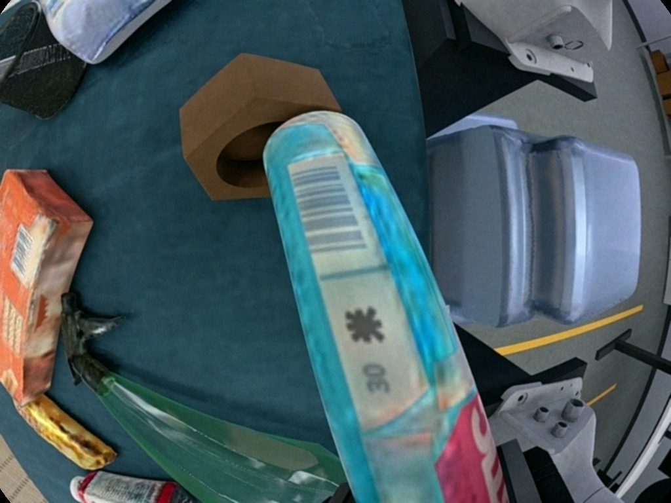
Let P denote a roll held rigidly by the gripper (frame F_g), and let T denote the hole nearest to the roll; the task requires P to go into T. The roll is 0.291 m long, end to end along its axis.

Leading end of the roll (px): (314, 149)
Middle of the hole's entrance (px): (269, 158)
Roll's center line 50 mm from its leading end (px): (347, 242)
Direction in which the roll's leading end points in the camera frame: [-0.27, -0.85, 0.45]
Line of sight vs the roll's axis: 42.6°
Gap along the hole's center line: 6 mm
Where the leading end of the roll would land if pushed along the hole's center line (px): (309, 139)

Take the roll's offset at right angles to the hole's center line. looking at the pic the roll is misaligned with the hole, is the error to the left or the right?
to the right

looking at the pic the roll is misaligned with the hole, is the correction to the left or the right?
to the left

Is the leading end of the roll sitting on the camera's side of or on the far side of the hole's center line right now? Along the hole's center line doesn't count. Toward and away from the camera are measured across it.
Camera's side

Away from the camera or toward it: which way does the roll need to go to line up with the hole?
away

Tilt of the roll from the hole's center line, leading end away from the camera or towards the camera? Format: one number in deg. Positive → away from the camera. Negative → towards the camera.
12.6

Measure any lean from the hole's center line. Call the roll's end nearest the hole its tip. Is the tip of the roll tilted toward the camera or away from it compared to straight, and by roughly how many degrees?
Away from the camera, 12.6°

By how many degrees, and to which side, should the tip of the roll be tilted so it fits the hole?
3.5° to the left
